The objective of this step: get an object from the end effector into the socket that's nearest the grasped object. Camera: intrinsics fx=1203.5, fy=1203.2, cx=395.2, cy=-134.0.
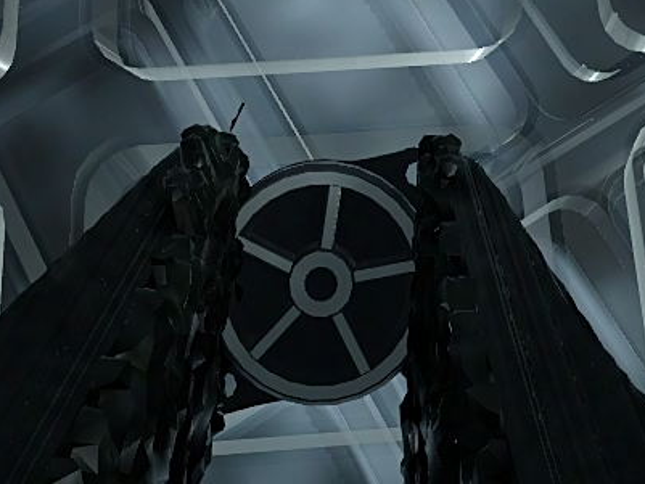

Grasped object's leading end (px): [323, 273]
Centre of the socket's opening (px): [320, 281]
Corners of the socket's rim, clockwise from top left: [80, 143], [540, 114], [578, 430], [69, 471]
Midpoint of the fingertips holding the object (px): [328, 201]
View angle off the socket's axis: 5°
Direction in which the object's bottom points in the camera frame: [-0.03, 0.21, 0.98]
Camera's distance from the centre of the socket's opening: 11.1 cm
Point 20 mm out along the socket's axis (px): [313, 254]
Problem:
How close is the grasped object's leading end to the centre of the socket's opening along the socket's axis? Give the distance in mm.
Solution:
Unclear when looking along the axis: about 0 to 8 mm. A look from the side would settle it.
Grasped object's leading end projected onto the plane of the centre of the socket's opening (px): [324, 276]
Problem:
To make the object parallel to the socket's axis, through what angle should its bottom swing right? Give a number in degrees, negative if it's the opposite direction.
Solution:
-1
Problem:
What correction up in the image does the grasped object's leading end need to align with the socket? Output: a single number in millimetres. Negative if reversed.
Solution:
-0.4
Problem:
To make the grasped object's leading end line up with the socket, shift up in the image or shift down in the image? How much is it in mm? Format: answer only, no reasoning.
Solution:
Down, 0.4 mm
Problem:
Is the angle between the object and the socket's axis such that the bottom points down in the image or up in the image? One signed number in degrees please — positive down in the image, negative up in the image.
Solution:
-12
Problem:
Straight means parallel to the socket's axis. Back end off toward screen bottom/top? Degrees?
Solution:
Toward screen bottom, 12°
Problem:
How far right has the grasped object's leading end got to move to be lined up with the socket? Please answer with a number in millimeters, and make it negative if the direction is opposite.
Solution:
-0.4
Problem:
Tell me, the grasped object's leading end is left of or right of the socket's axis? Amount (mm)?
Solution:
Right, 0.4 mm
